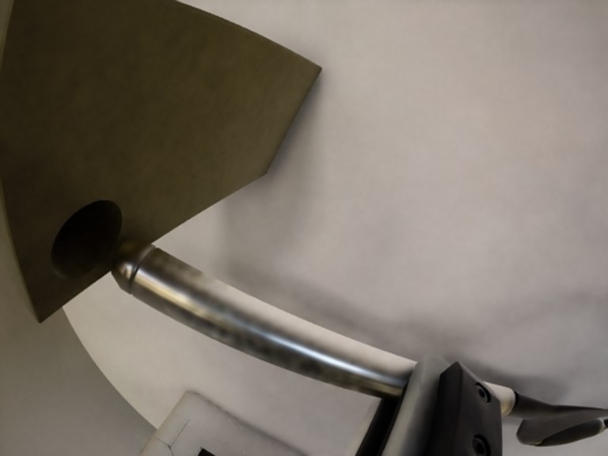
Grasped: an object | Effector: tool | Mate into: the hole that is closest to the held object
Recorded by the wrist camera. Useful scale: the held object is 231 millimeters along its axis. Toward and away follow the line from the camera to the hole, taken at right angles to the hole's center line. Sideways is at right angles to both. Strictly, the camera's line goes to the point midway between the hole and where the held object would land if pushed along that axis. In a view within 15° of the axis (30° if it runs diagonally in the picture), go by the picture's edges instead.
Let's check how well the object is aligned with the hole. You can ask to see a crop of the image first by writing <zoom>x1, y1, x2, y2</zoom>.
<zoom>30, 146, 340, 456</zoom>
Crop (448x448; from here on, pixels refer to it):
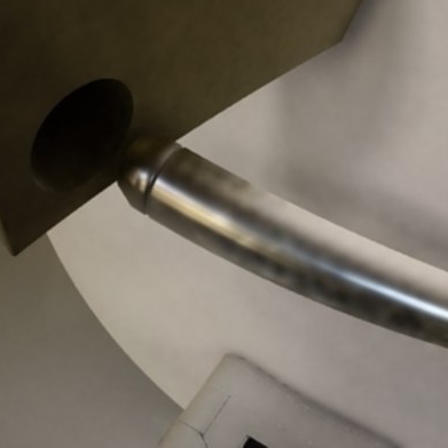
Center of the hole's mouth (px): [84, 138]
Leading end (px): [128, 157]
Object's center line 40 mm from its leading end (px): [385, 301]
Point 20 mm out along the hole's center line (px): [210, 252]
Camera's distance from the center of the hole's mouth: 5.0 cm
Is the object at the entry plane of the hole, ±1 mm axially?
Yes
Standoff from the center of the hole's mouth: 0.3 mm
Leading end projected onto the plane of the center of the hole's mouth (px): [127, 156]
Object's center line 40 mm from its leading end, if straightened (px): [373, 337]
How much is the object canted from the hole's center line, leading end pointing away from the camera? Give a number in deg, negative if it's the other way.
-5
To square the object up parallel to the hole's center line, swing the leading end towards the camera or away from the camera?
Away
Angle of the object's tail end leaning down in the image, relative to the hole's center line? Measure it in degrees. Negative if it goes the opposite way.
-8
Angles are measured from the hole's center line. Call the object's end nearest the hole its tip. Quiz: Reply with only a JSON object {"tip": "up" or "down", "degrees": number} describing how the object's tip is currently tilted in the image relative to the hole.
{"tip": "down", "degrees": 8}
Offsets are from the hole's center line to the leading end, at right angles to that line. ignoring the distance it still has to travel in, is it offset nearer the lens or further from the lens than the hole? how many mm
further from the lens, 10.6 mm
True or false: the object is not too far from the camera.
False
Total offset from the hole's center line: 10.8 mm
